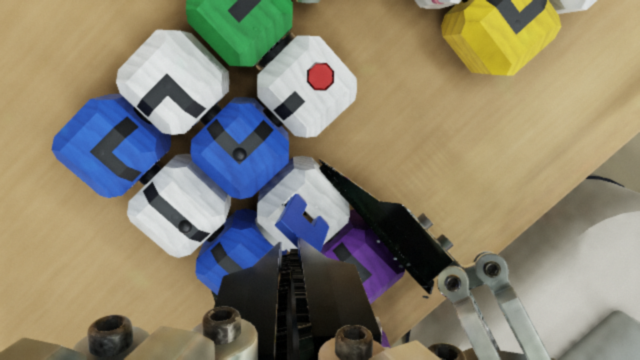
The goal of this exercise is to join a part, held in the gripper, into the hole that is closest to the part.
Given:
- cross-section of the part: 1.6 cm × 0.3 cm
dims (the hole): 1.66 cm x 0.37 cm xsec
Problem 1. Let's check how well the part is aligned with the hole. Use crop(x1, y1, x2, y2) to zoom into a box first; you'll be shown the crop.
crop(240, 120, 380, 260)
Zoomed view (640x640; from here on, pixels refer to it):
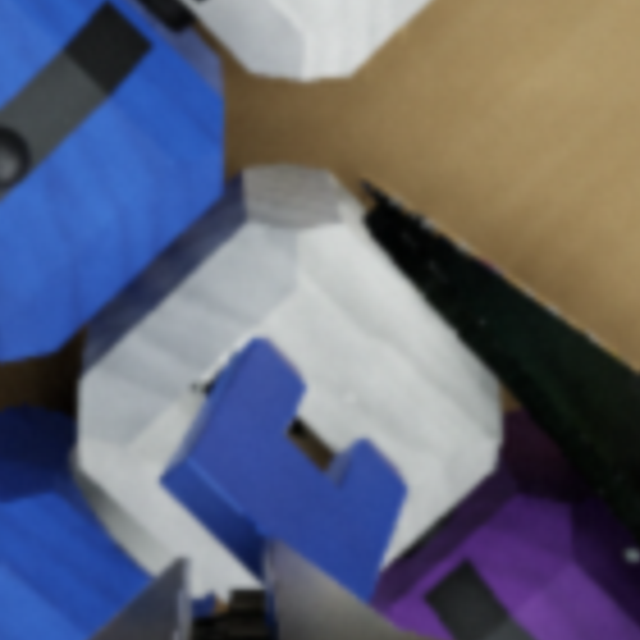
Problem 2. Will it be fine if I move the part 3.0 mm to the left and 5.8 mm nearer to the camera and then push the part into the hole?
No. That move goes the wrong way. Tilt the part's back end 16° to the right and 4° nearer to the camera, pivoting on its leading end. Move the part 3.0 mm to the left and 5.8 mm further from the camera. Then push it straight in.
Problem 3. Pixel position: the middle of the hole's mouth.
[294, 447]
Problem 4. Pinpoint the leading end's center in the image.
[328, 406]
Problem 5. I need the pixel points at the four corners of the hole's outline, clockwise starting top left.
[200, 391], [237, 357], [385, 502], [349, 534]
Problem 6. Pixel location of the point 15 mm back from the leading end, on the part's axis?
[284, 502]
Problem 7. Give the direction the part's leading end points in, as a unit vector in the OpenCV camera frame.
[0.18, -0.37, 0.91]
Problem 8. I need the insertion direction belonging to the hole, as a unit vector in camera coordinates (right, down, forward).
[-0.08, -0.27, 0.96]
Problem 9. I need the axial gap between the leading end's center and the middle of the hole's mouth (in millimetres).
8.1
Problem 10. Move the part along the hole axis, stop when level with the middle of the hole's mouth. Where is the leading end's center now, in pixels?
[321, 371]
